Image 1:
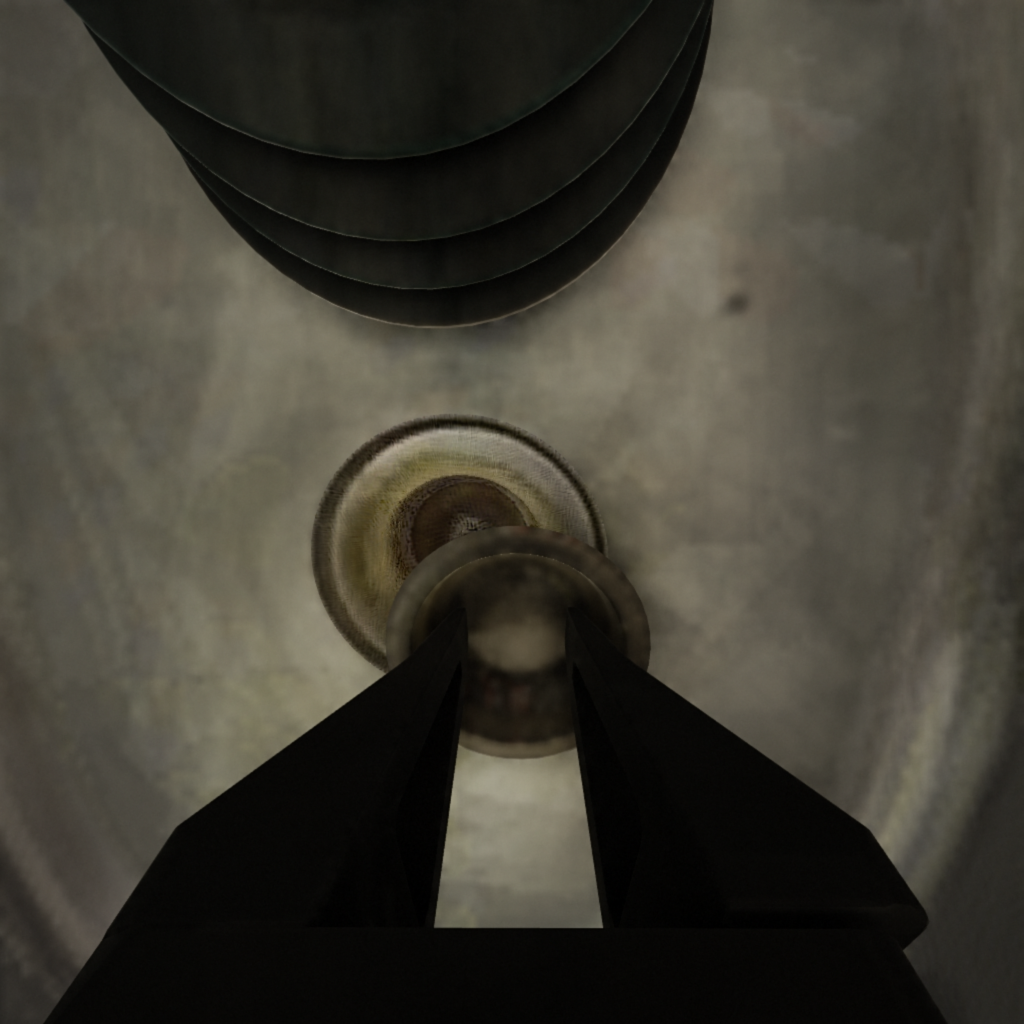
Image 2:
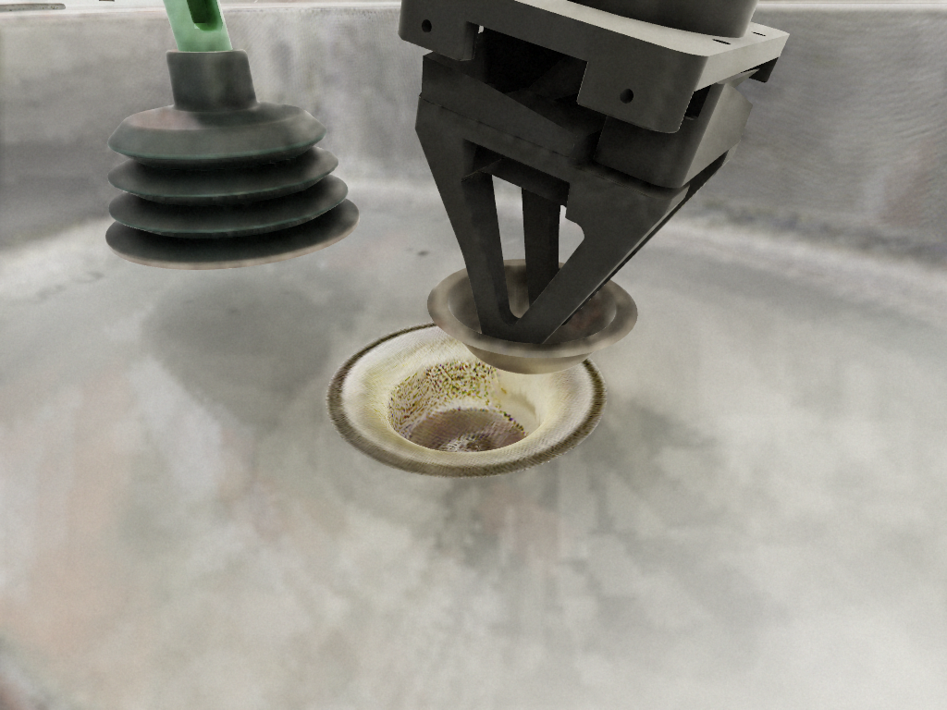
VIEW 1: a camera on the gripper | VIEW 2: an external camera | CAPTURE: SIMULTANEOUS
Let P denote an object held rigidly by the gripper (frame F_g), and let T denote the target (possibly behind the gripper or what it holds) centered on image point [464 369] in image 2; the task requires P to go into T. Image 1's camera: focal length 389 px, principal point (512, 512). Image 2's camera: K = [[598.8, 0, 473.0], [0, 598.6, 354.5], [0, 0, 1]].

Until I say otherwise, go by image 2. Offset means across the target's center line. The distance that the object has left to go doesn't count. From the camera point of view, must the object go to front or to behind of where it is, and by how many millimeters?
To front, 11.6 mm

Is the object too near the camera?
No

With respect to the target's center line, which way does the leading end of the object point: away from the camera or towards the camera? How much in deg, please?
away, 1°

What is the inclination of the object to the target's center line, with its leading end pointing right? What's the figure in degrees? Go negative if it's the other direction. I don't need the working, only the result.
-1

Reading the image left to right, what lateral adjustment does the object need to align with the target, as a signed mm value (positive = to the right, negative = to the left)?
-21.8 mm
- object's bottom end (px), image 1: (517, 619)
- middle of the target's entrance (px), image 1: (449, 575)
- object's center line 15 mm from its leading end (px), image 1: (516, 648)
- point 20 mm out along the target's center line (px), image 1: (435, 604)
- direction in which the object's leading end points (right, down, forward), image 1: [0.03, -0.25, 0.97]
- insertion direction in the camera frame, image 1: [0.02, -0.22, 0.98]
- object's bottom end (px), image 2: (528, 344)
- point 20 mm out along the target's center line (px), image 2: (463, 317)
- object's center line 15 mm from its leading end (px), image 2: (530, 306)
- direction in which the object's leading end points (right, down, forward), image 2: [-0.01, 0.84, 0.54]
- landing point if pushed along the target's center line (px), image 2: (528, 352)
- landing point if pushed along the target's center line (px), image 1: (517, 614)

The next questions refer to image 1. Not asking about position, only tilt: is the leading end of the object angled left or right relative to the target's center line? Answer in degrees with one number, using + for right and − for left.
0
